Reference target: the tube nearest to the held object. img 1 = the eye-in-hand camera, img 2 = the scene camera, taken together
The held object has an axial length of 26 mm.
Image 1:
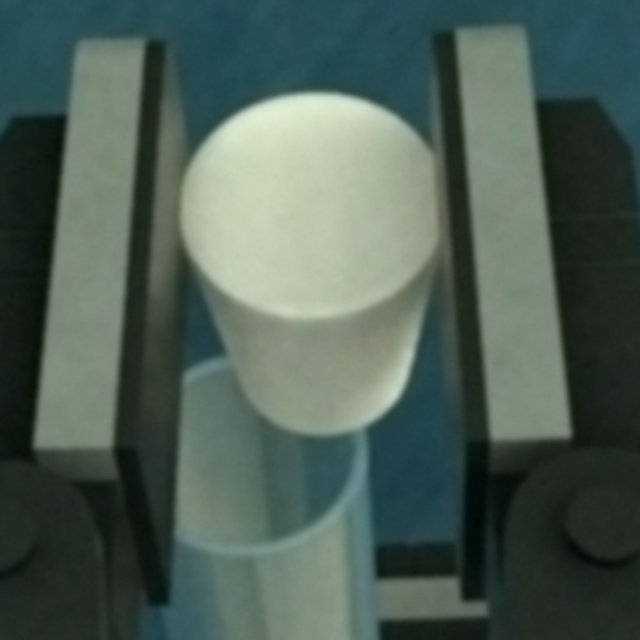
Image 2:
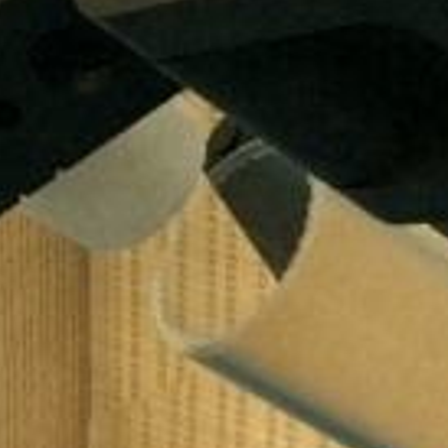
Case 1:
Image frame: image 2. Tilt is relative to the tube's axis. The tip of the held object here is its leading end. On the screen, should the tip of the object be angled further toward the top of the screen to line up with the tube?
Yes
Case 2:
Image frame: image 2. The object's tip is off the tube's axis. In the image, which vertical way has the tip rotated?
Down
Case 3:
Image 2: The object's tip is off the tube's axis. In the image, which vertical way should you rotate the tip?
Up
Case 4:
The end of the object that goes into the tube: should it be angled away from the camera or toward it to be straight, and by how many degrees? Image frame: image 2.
Toward the camera, 4°
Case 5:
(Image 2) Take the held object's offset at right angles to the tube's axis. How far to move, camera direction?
8.9 mm toward the camera.
